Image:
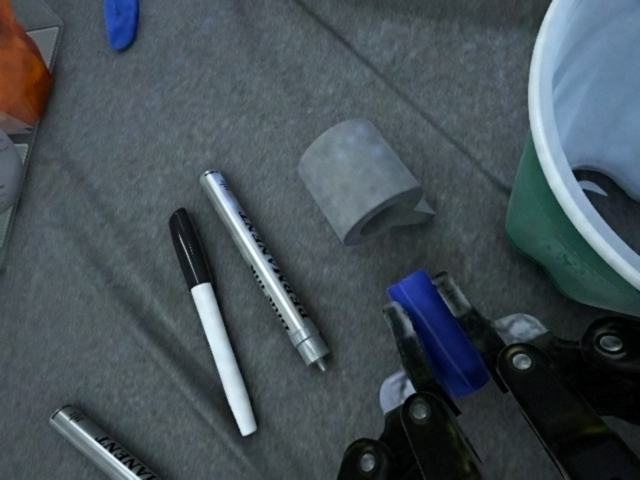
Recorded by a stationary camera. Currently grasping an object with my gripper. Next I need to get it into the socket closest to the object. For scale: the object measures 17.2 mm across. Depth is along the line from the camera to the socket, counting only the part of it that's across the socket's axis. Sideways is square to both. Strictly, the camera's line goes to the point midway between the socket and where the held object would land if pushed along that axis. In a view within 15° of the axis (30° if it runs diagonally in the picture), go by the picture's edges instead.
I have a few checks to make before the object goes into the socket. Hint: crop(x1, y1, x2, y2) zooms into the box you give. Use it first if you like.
crop(240, 150, 550, 460)
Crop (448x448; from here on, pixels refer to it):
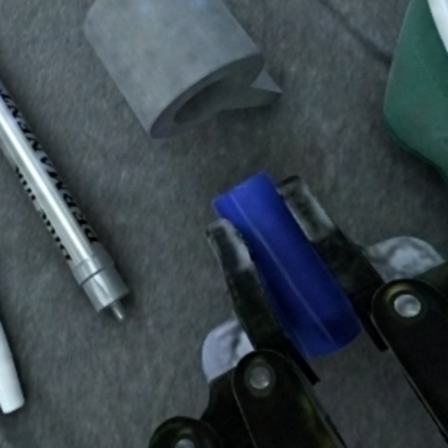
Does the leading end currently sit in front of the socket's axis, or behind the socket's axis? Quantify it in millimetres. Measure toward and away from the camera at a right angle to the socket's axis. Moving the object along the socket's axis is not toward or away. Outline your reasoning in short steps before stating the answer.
Leading end at (237, 186), socket at (207, 99)
Gap along the axis ≈ 23.5 mm
Pushed straight in, it lands at (188, 115)
Its miss has a component of 2.4 px away from the viewer
Scale that way ≈ 0.98 px/mm
Offset = 2.4 / 0.98 = 2.4 mm
Answer: 2.4 mm behind
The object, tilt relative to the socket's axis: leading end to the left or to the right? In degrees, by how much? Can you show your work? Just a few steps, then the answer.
Leading end at (237, 186)
30 mm back along its center line: (302, 289)
If it were straight, that would be at (306, 288)
The difference has a component of 4.1 px to the left
At about 4.05 px/mm, that's 4.1 / 4.05 = 1.0 mm
Its tail end leans asin(1.0 / 30) = 2° that way, so its leading end points to the right
Answer: 2° right
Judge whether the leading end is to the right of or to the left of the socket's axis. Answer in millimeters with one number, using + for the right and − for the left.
-6.6
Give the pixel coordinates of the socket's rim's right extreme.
(241, 76)
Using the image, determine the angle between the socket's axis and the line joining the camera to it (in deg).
74
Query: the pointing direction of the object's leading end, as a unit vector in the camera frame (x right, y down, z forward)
[-0.50, -0.84, 0.22]
